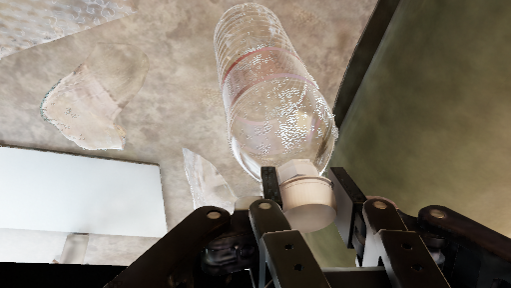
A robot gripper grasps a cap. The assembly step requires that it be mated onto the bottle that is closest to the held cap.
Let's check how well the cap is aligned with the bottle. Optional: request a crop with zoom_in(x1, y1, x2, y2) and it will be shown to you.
zoom_in(250, 90, 380, 220)
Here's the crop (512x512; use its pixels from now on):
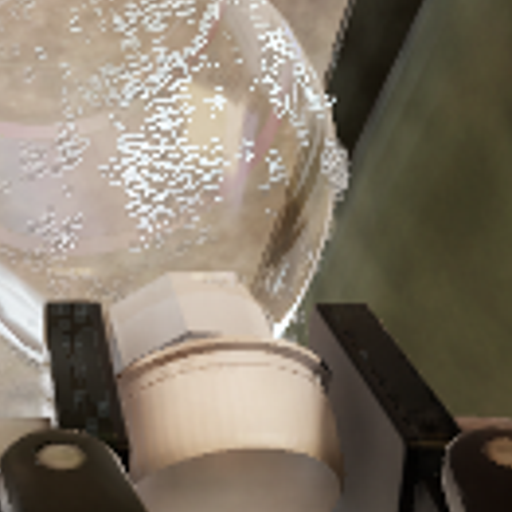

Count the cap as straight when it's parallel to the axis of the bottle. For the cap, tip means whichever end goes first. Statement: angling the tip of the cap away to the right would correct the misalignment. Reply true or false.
false

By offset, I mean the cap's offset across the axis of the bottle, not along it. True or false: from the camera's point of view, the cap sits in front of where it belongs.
True

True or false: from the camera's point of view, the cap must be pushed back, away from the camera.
True

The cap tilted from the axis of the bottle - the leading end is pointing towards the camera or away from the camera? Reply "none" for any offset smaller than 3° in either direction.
Towards

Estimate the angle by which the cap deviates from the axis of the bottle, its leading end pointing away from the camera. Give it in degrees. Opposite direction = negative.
-6

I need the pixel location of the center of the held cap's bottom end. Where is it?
(209, 407)

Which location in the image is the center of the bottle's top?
(196, 394)

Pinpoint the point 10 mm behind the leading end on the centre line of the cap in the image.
(224, 479)

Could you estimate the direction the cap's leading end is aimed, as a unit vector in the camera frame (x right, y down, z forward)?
[-0.09, -0.74, 0.66]

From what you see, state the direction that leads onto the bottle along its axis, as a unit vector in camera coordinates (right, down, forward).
[-0.15, -0.65, 0.75]

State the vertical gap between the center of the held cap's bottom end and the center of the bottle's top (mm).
11.2

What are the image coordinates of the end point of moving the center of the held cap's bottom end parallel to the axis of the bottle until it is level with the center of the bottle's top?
(186, 341)

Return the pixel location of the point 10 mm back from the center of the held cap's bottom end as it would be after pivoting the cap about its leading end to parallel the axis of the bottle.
(231, 472)

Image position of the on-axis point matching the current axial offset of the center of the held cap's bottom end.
(217, 460)
